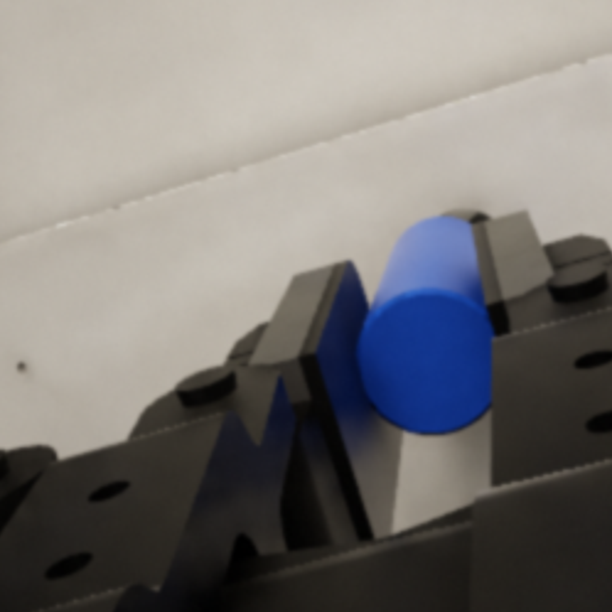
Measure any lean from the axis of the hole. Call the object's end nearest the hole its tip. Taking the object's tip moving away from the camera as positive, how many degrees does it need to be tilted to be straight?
-25°

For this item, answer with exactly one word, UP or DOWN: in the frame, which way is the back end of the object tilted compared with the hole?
DOWN
